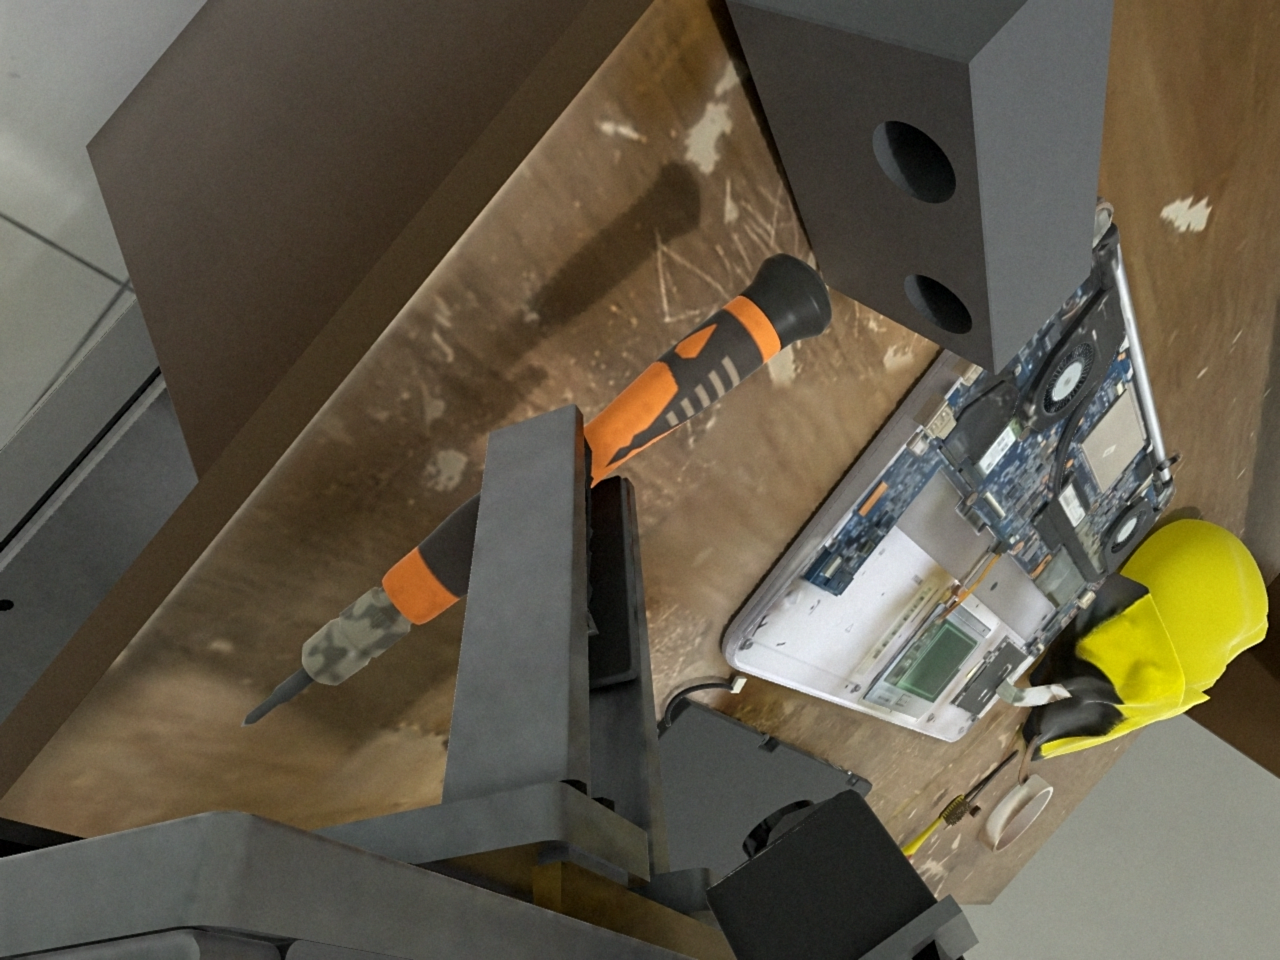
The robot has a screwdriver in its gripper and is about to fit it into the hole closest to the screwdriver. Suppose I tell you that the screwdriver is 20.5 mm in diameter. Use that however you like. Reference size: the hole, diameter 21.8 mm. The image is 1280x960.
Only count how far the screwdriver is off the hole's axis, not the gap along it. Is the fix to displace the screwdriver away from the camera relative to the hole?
No
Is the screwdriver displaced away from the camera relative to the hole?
Yes
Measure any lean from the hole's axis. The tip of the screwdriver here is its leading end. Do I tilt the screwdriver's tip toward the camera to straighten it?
Yes.
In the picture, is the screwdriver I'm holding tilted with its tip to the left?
No
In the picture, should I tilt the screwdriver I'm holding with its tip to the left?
Yes
